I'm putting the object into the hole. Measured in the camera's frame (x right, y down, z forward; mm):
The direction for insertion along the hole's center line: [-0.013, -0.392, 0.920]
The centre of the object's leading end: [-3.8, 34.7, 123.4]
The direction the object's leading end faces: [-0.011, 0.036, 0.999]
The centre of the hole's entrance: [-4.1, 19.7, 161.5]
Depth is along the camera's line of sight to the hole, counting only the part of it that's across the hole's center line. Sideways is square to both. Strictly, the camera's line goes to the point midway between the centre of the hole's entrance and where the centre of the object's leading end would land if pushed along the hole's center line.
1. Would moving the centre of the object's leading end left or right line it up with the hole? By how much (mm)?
0 mm

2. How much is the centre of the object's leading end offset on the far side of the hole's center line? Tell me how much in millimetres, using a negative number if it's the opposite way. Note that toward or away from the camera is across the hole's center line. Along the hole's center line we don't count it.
-1

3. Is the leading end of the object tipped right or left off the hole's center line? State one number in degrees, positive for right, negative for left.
1

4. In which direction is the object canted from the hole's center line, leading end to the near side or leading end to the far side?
Far side
